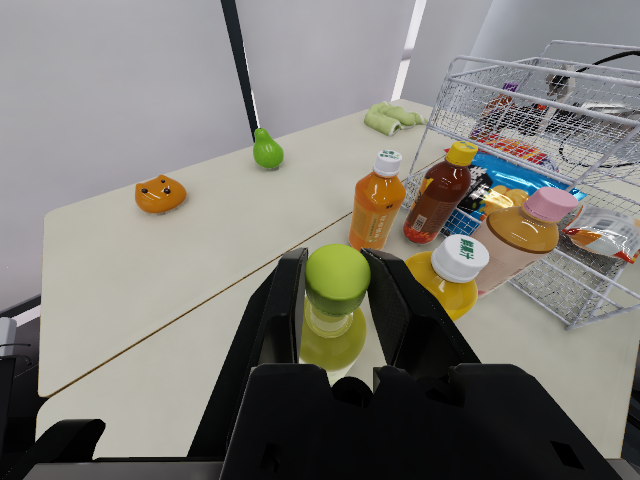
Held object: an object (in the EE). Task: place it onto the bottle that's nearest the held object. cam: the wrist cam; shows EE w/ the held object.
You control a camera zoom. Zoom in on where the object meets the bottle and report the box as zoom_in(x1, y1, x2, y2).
zoom_in(280, 240, 390, 350)
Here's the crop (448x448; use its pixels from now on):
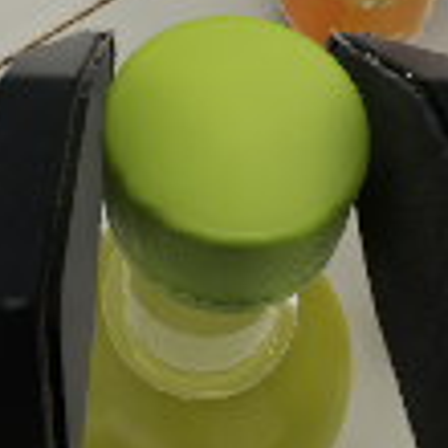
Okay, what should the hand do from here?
Shift the object 1.6 mm left and 1.8 mm to the far side. Then slide it straight on.
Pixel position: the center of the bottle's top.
(204, 252)
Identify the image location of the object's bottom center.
(223, 193)
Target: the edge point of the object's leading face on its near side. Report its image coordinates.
(211, 313)
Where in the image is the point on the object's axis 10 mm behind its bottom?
(229, 153)
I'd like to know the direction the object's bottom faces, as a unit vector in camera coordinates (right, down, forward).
[-0.01, 0.64, 0.77]
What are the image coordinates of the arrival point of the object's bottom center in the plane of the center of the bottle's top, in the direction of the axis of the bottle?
(214, 265)
